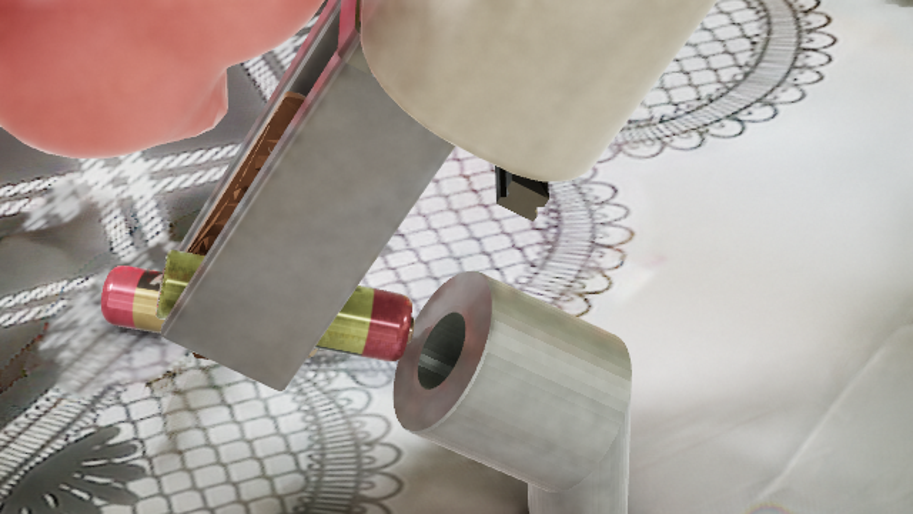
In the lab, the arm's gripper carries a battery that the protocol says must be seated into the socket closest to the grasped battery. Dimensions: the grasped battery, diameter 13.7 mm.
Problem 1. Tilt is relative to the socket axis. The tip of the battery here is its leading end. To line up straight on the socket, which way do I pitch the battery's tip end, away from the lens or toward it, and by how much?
Away from the lens, 19°
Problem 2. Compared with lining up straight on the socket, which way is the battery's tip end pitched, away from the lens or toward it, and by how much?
Toward the lens, 19°
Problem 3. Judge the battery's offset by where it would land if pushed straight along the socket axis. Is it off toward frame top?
Yes
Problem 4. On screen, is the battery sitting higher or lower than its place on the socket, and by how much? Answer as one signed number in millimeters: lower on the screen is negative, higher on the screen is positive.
+1.2 mm
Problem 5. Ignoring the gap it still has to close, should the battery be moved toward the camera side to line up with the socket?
Yes
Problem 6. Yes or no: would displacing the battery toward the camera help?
Yes
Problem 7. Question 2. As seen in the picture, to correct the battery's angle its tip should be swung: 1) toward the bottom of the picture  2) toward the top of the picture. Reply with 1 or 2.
1
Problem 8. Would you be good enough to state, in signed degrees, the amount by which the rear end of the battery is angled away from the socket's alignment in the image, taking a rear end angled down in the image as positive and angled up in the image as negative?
+13°
